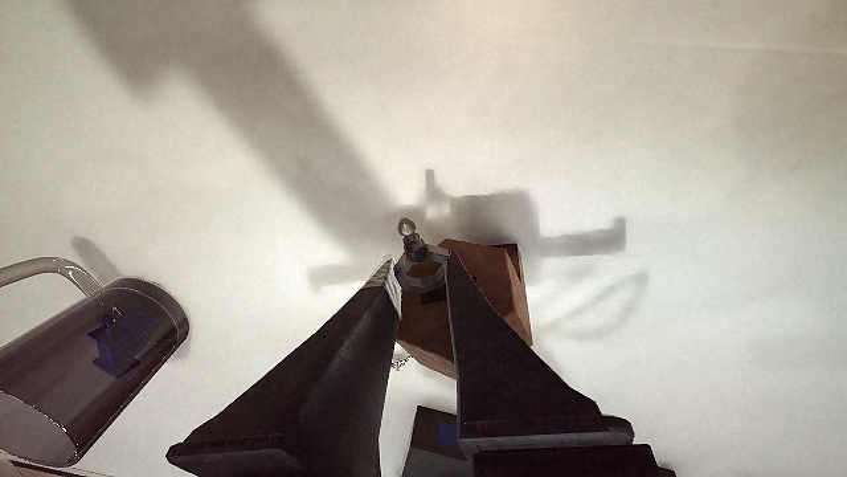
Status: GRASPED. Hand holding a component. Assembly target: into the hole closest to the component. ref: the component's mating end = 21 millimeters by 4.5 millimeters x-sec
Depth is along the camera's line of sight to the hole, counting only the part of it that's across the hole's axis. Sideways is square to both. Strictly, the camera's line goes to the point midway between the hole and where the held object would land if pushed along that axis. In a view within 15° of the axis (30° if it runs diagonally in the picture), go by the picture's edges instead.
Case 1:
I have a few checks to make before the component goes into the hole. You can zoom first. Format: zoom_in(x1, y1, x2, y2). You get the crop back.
zoom_in(350, 130, 550, 330)
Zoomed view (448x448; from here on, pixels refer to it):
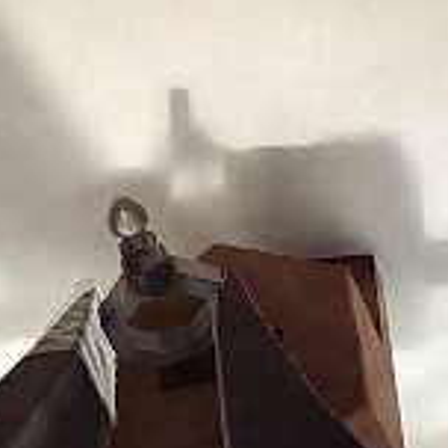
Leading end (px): (181, 349)
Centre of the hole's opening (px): (219, 361)
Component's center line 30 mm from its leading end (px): (133, 233)
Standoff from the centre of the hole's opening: 7 mm
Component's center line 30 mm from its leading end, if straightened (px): (102, 243)
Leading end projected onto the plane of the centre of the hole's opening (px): (197, 371)

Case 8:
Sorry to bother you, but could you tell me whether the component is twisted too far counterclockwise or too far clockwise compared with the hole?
Counterclockwise

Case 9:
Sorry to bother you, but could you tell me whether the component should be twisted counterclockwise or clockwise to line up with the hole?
Clockwise

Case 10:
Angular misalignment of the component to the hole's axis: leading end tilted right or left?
Left

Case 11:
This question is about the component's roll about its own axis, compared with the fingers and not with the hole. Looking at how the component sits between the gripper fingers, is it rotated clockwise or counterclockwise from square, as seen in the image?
Counterclockwise

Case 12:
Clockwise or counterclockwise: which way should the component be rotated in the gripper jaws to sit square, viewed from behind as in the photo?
Clockwise

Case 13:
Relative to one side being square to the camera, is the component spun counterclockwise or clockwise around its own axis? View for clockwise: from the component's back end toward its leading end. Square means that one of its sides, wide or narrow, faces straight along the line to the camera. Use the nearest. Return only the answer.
Clockwise
